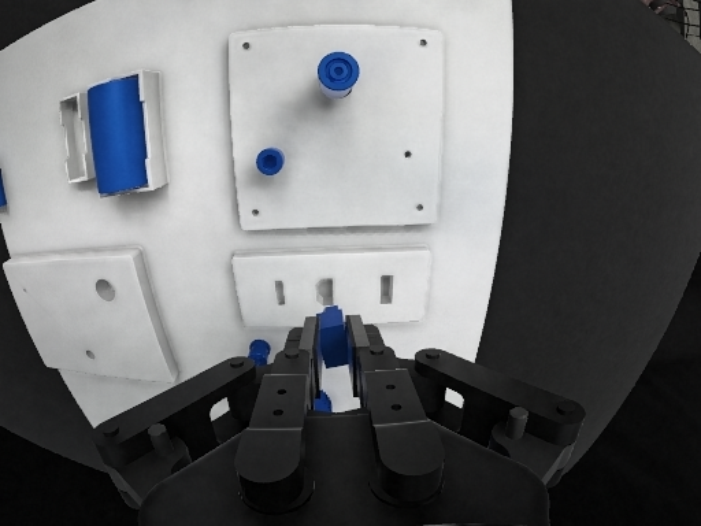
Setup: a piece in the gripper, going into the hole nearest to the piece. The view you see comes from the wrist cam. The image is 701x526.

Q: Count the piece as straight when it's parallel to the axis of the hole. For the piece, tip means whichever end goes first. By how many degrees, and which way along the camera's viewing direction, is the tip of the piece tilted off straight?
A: 6.8° away from the camera
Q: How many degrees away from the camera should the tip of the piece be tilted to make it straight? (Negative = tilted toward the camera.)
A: -6.8°
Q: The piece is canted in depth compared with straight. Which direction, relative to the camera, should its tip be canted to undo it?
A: Toward the camera
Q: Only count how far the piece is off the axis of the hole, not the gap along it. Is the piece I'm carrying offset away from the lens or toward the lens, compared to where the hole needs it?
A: It's offset toward the lens.
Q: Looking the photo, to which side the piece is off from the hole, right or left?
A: Right
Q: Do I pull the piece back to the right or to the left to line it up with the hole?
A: left
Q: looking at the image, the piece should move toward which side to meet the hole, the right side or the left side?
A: the left side
